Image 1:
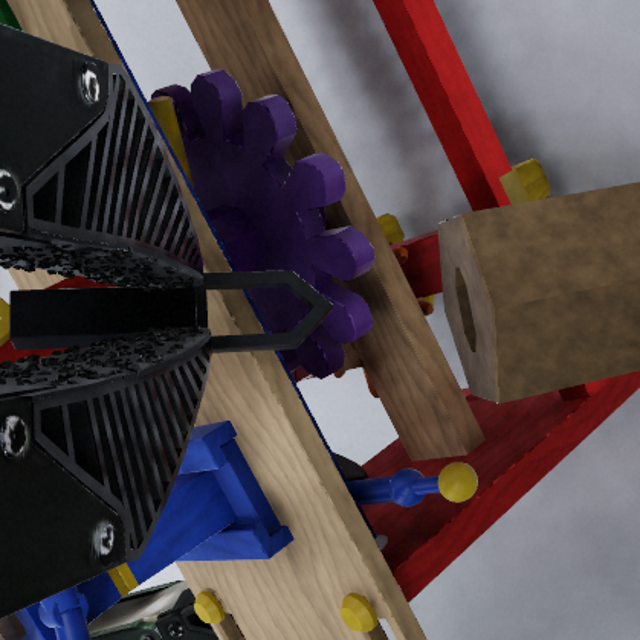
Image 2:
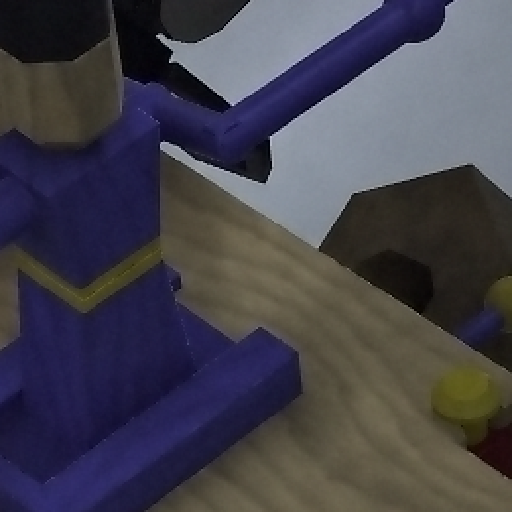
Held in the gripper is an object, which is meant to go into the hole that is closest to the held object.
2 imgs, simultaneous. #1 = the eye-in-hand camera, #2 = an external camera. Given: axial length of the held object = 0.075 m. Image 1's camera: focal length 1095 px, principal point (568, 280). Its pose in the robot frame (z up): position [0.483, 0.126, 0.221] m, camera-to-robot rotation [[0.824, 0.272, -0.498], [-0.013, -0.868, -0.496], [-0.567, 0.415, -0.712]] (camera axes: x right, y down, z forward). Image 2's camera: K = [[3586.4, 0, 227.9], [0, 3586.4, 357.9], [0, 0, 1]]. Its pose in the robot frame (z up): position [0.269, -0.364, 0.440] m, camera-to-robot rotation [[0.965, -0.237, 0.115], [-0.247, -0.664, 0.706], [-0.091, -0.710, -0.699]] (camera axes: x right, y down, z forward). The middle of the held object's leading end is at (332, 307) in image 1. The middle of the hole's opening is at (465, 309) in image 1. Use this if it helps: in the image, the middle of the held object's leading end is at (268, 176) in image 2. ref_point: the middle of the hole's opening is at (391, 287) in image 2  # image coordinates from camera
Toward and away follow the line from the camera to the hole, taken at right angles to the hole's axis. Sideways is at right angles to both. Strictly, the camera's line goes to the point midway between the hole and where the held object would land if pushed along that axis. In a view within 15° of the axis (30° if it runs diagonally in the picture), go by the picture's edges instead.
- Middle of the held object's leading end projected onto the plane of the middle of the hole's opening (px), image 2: (376, 262)
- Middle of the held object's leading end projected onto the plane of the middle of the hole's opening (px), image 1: (462, 282)
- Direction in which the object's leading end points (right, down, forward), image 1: [0.94, -0.03, 0.33]

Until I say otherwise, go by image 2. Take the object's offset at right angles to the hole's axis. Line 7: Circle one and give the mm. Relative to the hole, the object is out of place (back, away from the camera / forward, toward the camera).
Back, away from the camera, 6.1 mm

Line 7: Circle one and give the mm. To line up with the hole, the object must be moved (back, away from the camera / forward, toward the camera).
Forward, toward the camera, 6.1 mm
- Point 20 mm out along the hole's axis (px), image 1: (369, 329)
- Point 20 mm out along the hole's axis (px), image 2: (309, 222)
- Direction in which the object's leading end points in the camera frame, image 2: [0.69, 0.51, 0.51]
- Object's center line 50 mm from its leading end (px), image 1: (51, 319)

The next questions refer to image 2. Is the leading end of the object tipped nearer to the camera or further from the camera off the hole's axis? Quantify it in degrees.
Nearer, 9 degrees

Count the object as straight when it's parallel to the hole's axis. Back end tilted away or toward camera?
away

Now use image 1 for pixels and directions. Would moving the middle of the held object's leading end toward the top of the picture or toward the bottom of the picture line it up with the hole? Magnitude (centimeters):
Down, 0.57 cm

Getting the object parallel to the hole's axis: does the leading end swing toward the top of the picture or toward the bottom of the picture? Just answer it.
Up

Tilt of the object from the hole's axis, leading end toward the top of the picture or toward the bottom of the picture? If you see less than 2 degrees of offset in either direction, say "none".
Down
